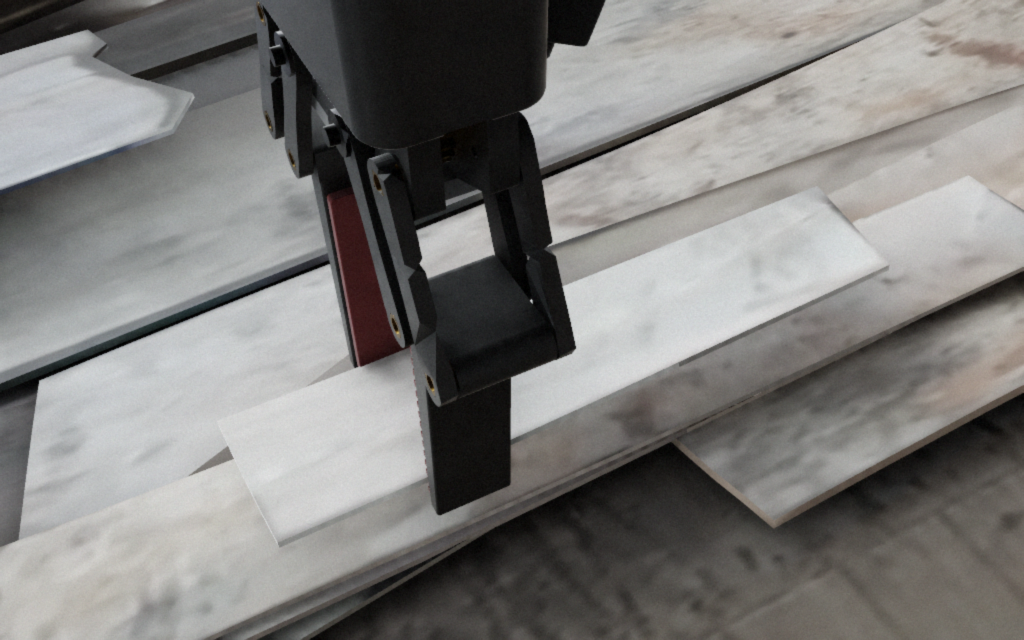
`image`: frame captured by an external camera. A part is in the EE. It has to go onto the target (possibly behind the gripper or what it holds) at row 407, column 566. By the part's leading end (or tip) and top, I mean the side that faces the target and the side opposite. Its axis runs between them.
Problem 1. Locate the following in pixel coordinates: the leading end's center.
(589, 340)

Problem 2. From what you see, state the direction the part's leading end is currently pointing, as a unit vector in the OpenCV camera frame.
[0.11, 0.75, 0.65]

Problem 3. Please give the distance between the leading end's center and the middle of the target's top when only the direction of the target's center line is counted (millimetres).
22.2 mm

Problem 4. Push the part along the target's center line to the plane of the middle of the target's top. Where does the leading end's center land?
(595, 390)

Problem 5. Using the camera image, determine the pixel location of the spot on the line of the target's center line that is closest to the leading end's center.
(558, 357)

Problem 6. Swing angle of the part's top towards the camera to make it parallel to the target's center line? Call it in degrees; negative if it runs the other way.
1

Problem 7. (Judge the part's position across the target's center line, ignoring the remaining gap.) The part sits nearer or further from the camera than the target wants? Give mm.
Further, 5.6 mm.

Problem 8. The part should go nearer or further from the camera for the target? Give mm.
Nearer, 5.6 mm.

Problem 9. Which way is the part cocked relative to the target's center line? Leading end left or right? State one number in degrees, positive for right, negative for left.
-1
